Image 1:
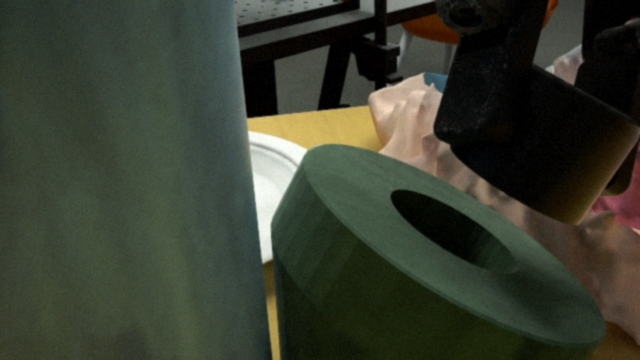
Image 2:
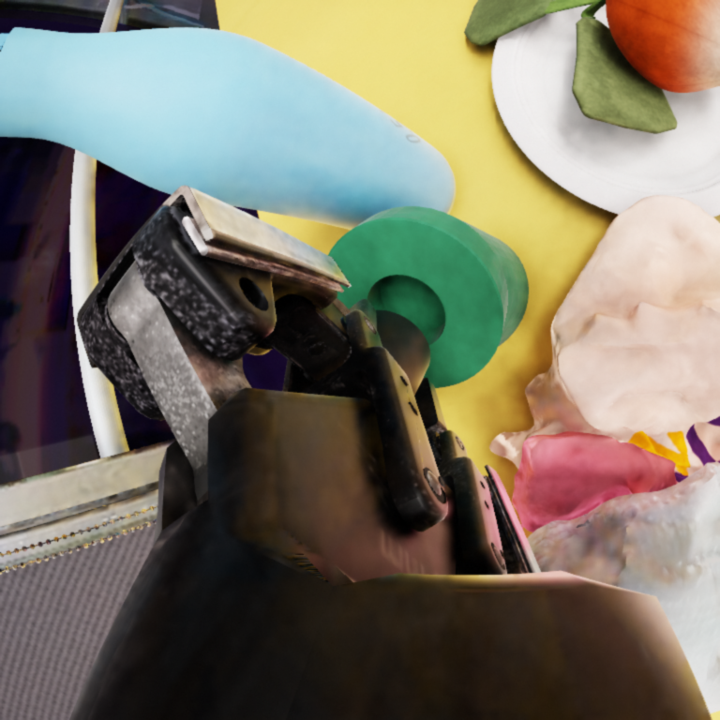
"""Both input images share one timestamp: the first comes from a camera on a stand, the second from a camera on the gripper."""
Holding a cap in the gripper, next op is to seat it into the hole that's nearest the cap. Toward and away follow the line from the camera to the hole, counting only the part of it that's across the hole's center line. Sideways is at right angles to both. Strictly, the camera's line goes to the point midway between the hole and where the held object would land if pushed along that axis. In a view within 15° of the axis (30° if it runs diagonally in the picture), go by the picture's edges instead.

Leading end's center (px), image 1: (513, 183)
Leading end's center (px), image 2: (388, 347)
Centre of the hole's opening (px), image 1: (453, 228)
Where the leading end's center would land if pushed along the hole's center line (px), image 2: (403, 325)
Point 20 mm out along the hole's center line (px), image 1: (493, 165)
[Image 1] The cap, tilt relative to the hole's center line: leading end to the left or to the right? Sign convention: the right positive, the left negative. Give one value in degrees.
-1
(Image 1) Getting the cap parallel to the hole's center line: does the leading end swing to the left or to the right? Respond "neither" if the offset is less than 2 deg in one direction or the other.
neither
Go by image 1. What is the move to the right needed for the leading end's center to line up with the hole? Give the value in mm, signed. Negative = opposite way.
-7
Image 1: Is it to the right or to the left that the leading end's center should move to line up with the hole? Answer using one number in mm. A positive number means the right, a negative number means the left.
-7
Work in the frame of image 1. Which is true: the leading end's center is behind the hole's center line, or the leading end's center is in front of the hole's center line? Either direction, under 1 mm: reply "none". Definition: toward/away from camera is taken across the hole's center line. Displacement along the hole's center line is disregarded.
none
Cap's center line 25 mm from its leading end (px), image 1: (570, 98)
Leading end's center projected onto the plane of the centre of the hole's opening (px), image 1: (474, 242)
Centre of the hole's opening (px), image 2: (404, 313)
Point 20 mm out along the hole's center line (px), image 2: (388, 337)
